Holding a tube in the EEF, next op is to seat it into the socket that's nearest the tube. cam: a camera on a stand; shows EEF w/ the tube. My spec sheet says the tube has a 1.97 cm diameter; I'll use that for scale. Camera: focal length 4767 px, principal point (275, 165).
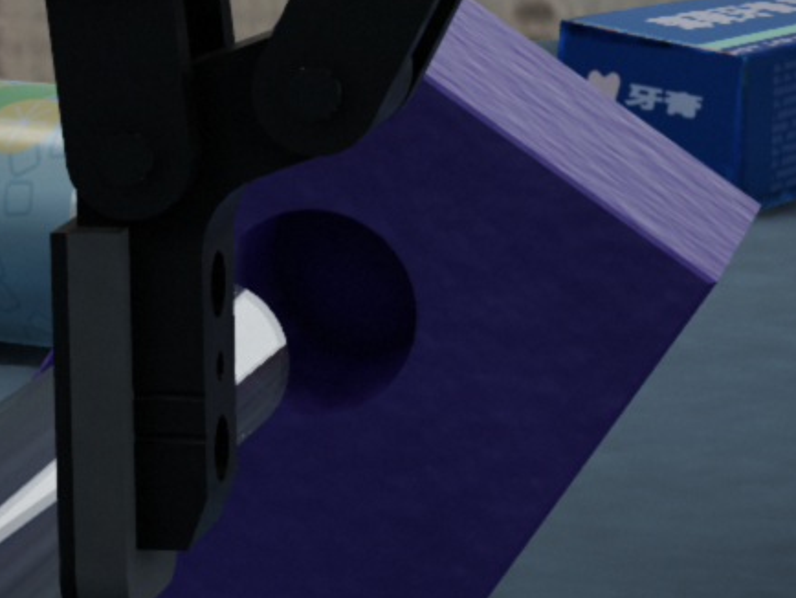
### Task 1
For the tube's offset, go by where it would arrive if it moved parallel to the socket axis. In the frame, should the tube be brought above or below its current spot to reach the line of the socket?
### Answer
Above

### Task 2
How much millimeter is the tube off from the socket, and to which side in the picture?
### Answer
10.0 mm to the left

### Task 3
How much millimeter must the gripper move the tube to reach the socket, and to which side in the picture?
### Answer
10.0 mm to the right

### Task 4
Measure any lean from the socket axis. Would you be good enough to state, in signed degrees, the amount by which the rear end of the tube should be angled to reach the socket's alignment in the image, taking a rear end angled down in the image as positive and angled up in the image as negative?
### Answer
+2°
